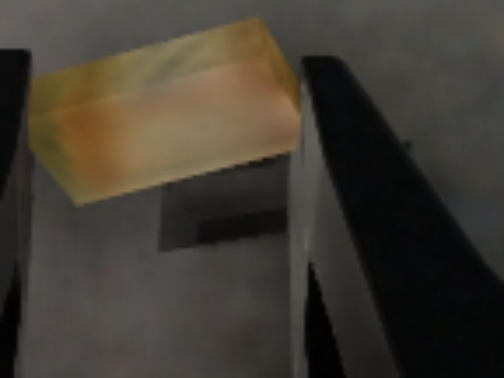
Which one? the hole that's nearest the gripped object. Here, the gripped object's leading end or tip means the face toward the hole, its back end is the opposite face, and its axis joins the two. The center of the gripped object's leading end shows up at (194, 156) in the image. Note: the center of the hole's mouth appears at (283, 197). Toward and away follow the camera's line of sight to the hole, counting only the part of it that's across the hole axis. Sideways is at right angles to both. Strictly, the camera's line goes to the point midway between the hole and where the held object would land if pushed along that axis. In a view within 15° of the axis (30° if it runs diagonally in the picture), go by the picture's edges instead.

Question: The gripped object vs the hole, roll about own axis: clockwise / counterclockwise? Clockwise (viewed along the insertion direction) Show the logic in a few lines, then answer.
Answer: Across its leading end, its midline runs from (76, 186) to (314, 125)
Matched to the hole, that would run from (77, 173) to (315, 137)
So it's rolled about 7° counterclockwise
Answer: Counterclockwise
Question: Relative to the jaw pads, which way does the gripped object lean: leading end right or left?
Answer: Right
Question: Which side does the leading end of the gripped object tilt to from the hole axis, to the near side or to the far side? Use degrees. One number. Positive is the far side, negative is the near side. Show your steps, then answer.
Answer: If it were straight, the gripped object would be seen about 37° from end-on
It's seen about 38° from end-on
Its back end leans 38 - 37 = 1° to the far side, so its leading end points to the near side
Answer: -1
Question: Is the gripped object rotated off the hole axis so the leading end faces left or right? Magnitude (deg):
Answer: 5 degrees left
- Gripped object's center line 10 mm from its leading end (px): (144, 85)
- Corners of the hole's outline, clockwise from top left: (161, 185), (410, 140), (413, 210), (158, 253)
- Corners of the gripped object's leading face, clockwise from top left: (76, 167), (312, 106), (316, 144), (76, 205)
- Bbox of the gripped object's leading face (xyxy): [76, 106, 316, 205]
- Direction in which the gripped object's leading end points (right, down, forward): [0.33, 0.64, 0.69]
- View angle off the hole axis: 34 degrees
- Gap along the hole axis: 12.0 mm
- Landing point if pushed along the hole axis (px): (256, 223)
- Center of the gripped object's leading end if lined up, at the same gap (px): (222, 128)
